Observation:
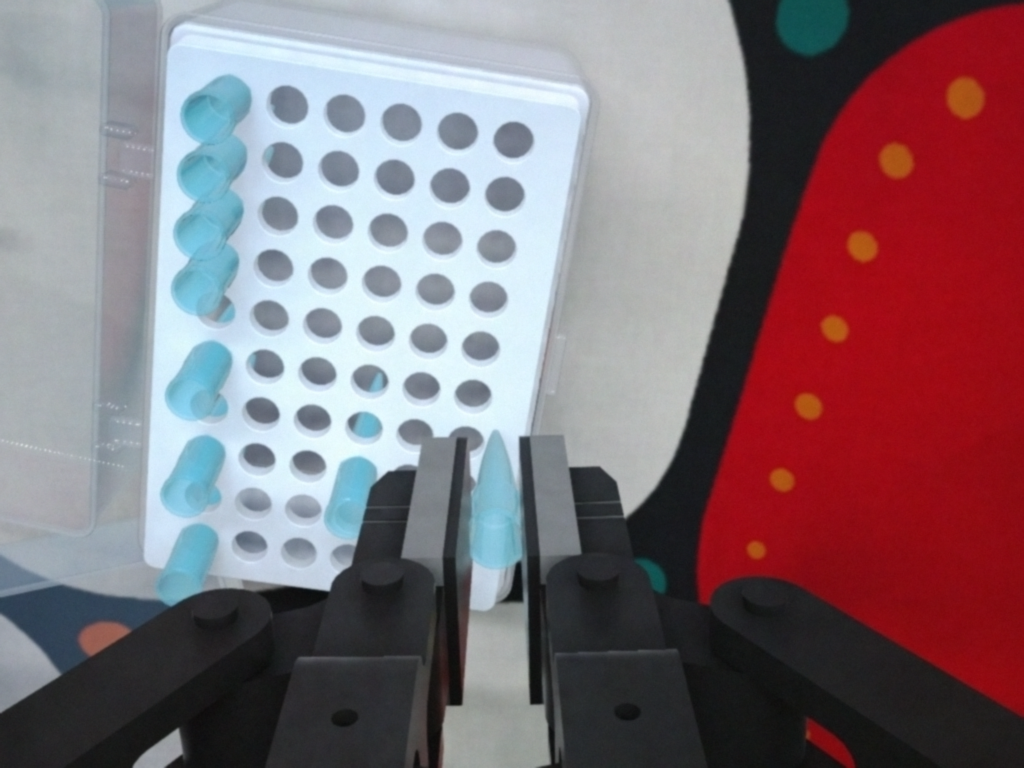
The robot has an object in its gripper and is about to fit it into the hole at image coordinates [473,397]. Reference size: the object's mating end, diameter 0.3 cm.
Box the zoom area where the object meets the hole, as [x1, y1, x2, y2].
[430, 340, 610, 520]
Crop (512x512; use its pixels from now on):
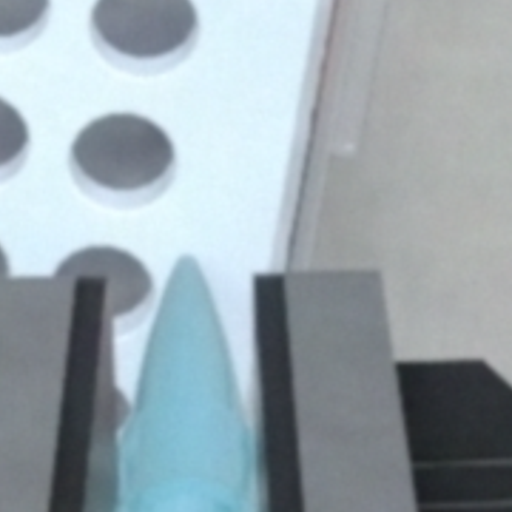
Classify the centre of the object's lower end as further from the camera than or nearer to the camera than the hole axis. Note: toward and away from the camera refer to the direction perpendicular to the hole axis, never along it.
Further
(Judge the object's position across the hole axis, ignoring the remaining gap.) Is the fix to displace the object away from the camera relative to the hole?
No
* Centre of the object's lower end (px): (186, 264)
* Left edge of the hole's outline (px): (69, 161)
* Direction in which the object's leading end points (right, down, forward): [-0.01, -0.18, 0.98]
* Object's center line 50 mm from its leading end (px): (187, 456)
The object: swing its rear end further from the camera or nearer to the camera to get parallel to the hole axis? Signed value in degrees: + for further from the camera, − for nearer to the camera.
12
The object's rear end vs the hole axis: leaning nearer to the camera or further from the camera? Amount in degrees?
Nearer, 12 degrees
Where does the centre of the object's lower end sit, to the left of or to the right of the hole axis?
Right
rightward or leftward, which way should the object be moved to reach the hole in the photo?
leftward
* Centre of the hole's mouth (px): (122, 163)
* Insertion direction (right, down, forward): [0.00, -0.39, 0.92]
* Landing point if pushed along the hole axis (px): (187, 249)
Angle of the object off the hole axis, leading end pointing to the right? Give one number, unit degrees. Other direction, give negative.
0
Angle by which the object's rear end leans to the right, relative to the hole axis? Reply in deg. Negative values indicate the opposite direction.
0
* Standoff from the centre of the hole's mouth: 0.0025 m
